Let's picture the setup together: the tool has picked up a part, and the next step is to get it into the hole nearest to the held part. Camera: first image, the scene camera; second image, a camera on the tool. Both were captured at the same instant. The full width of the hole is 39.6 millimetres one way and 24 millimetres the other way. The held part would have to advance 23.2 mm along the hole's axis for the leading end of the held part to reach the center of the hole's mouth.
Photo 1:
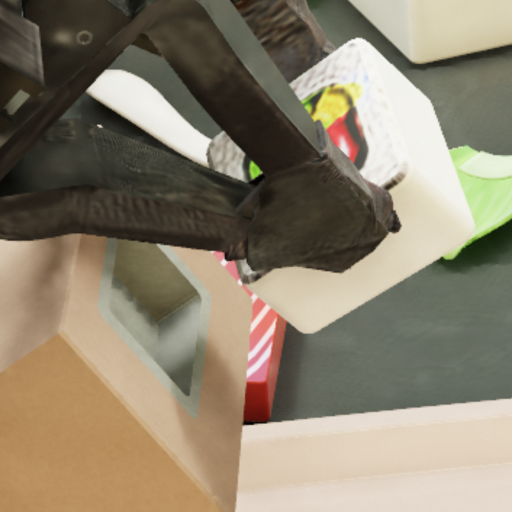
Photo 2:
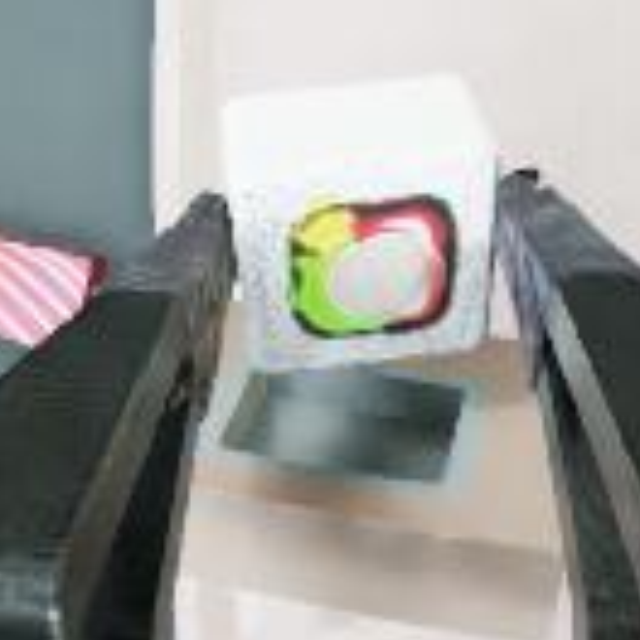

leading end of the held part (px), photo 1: [251, 242]
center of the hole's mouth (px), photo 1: [156, 301]
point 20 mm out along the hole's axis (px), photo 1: [240, 244]
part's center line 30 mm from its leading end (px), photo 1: [385, 156]
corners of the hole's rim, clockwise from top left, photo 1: [123, 206], [202, 295], [190, 400], [106, 307]
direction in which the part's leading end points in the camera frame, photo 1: [-0.79, 0.52, 0.31]
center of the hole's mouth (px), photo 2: [344, 417]
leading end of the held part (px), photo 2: [361, 324]
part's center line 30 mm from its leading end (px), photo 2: [358, 167]
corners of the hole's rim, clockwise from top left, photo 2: [258, 355], [467, 387], [441, 487], [216, 447]
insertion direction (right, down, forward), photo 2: [0.08, 0.81, 0.59]
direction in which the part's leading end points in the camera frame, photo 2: [0.07, 0.81, 0.58]
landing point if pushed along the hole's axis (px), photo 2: [364, 423]
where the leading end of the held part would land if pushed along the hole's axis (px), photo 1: [152, 309]
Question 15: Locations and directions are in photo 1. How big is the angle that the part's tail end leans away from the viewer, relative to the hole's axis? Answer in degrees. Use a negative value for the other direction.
0
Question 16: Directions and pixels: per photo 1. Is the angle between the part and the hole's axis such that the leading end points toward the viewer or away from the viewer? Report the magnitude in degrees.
0 degrees
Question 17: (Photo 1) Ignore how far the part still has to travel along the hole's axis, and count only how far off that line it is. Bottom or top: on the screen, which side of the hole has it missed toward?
bottom
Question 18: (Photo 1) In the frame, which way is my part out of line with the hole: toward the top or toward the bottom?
bottom
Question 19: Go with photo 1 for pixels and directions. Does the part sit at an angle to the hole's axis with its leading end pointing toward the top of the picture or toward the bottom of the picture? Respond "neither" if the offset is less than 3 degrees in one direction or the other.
neither
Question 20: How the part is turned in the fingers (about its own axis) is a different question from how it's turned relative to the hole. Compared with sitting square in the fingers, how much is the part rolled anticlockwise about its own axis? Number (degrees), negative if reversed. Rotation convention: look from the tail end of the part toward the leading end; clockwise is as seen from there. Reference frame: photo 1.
10
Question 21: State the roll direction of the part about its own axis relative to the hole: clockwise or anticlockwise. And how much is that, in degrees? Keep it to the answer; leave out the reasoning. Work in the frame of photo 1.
anticlockwise, 23 degrees
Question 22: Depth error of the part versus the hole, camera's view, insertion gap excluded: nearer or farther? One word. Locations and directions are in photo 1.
nearer
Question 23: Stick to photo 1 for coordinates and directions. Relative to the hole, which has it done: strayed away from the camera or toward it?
toward
